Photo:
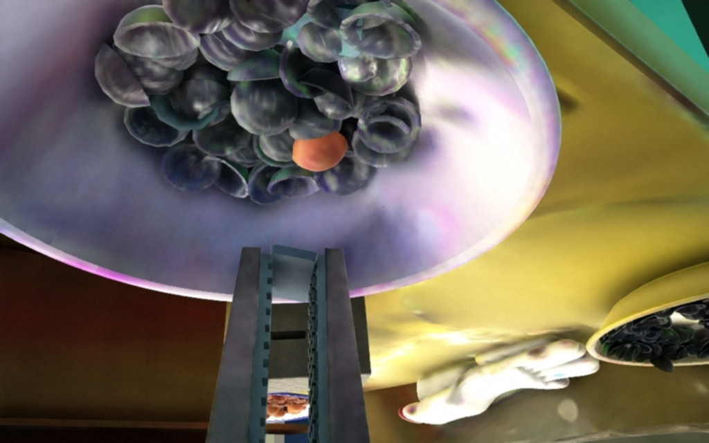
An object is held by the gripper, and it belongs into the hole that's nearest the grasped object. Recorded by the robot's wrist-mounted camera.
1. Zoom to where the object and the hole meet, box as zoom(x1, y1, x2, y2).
zoom(240, 230, 380, 370)
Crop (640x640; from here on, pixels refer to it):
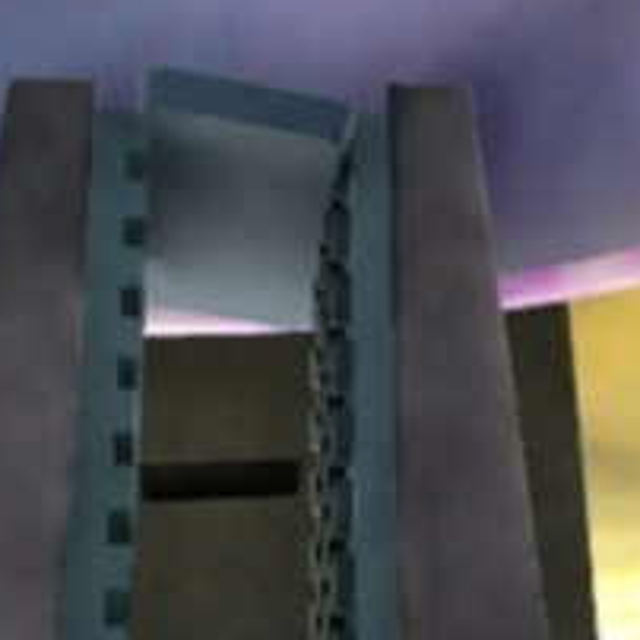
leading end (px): (225, 303)
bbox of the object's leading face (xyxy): [139, 273, 315, 334]
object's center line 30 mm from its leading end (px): (242, 132)
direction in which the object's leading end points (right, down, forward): [-0.14, 0.45, 0.88]
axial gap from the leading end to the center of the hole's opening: 31.9 mm
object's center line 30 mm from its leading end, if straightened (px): (229, 123)
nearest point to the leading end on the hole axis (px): (223, 349)
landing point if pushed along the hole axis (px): (222, 440)
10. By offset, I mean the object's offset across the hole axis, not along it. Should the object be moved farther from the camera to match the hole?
No
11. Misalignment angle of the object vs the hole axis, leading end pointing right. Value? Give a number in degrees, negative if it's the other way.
-1
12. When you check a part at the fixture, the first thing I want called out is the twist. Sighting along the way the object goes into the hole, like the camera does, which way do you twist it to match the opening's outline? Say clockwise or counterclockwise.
counterclockwise
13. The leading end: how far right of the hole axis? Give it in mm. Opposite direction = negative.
0.0
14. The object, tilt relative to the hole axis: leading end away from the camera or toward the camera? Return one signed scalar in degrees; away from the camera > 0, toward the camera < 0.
1
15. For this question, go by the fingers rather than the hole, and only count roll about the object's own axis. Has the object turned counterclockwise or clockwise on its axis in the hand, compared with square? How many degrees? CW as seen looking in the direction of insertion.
clockwise, 10 degrees
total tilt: 2 degrees
